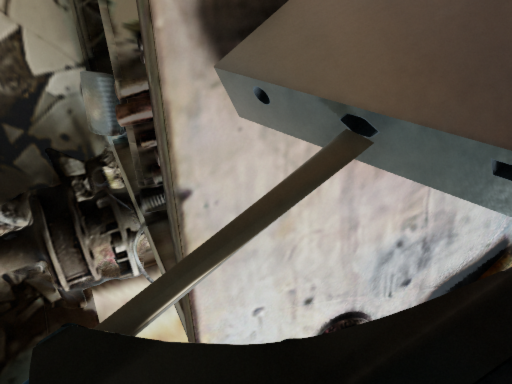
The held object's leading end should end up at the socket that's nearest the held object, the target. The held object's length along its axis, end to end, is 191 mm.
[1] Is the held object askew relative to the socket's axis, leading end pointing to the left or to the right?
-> right
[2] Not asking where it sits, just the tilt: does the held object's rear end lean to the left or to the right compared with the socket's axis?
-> left
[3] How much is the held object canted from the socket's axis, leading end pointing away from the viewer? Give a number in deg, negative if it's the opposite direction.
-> -4
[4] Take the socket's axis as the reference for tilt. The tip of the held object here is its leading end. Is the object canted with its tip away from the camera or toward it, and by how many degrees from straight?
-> Tip toward the camera, 4°
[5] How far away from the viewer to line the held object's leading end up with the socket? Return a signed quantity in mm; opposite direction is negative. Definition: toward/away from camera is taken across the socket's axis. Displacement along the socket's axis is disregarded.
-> -0.1
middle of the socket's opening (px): (358, 125)
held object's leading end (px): (359, 135)
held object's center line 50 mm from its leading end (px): (240, 231)
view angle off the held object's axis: 64°
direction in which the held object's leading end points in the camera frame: [0.77, -0.60, 0.22]
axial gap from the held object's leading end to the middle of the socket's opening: 2.3 mm
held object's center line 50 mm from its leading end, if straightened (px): (256, 246)
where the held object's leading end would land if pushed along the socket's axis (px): (364, 130)
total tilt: 9°
